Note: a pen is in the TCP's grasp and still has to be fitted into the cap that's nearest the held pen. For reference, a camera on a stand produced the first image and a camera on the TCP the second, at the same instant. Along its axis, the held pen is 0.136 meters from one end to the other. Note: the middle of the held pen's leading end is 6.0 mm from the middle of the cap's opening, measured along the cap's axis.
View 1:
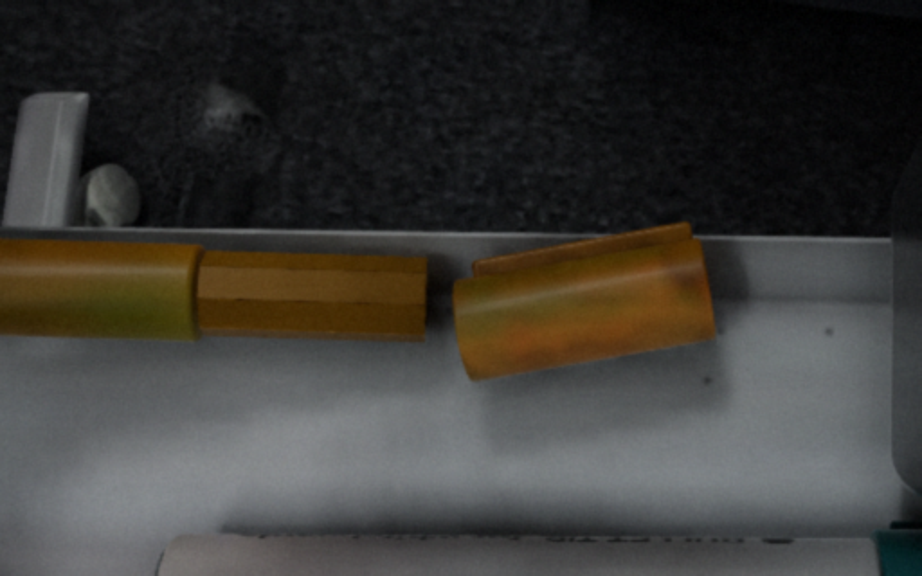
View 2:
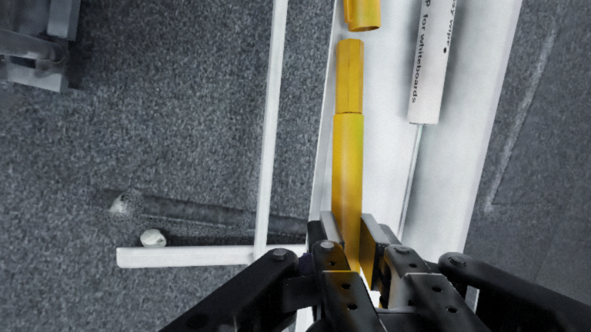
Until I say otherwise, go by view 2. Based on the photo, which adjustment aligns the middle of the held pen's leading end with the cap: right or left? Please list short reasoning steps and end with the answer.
Leading end at (350, 43), cap at (364, 29)
Gap along the axis ≈ 6.0 mm
Pushed straight in, it lands at (349, 30)
Its miss has a component of 14.8 px left
Scale that way ≈ 2.05 px/mm
Offset = 14.8 / 2.05 = 7.2 mm
So: Right
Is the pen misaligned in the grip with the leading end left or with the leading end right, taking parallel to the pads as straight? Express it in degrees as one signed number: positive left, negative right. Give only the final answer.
0
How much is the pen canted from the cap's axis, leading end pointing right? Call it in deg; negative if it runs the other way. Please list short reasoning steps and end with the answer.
Leading end at (350, 43)
50 mm back along its center line: (347, 142)
If it were straight, that would be at (353, 140)
The difference has a component of 4.9 px left
At about 1.92 px/mm, that's 4.9 / 1.92 = 2.6 mm
Its rear end leans asin(2.6 / 50) = 3° that way, so its leading end points right
So: 3
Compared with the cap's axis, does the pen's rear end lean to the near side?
Yes
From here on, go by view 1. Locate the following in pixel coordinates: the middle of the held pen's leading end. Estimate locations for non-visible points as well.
(426, 300)
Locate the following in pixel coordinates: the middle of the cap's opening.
(464, 331)
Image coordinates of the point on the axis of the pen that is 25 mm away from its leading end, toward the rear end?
(271, 295)
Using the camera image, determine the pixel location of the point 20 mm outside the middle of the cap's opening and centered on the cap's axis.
(342, 351)
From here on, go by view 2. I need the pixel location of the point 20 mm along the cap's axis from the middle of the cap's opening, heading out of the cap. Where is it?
(365, 71)
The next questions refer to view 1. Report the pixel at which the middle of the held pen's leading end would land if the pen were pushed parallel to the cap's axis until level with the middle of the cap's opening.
(462, 293)
